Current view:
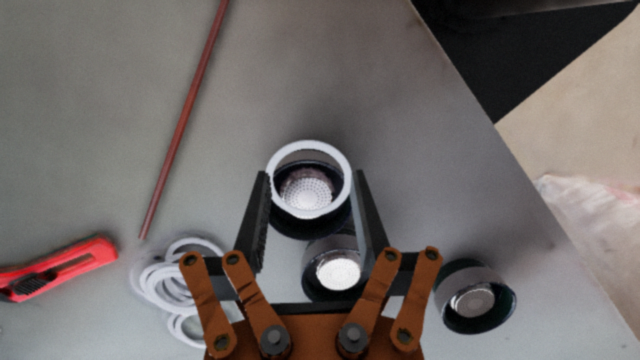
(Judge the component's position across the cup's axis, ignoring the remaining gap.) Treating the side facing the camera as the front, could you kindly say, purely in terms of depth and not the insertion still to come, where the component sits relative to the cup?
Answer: In front of it
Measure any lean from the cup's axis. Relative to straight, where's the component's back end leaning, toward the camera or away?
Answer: It's leaning away from the camera.
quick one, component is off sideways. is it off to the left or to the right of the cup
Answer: to the right
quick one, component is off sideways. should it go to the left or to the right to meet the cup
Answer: to the left
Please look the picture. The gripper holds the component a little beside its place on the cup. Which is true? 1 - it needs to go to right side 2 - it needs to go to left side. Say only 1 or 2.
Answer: 2
